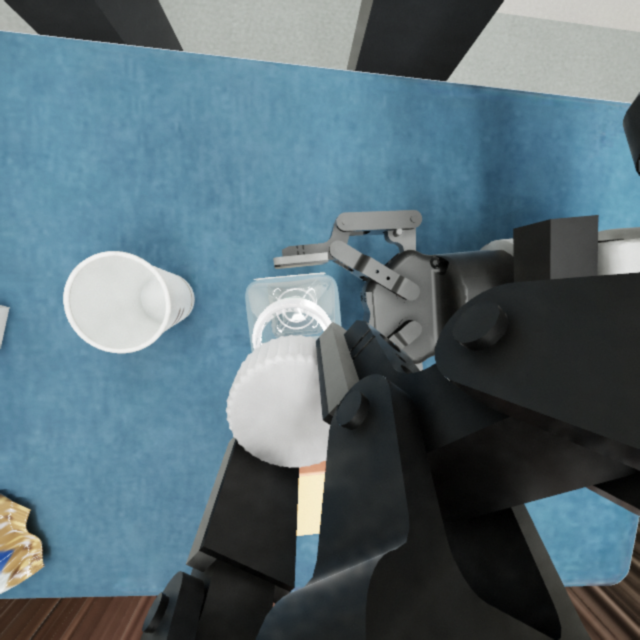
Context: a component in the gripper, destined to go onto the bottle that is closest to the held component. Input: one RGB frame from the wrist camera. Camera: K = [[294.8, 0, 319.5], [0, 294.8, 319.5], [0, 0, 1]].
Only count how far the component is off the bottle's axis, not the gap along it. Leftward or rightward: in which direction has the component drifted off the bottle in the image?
Rightward
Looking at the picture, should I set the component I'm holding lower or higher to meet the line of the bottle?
higher
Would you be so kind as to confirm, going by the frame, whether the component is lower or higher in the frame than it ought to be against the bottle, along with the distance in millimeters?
Lower, 7.9 mm
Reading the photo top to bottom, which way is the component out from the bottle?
Toward the bottom
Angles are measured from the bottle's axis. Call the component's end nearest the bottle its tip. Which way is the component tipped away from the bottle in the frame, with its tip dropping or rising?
rising
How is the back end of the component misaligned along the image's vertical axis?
Tilted down
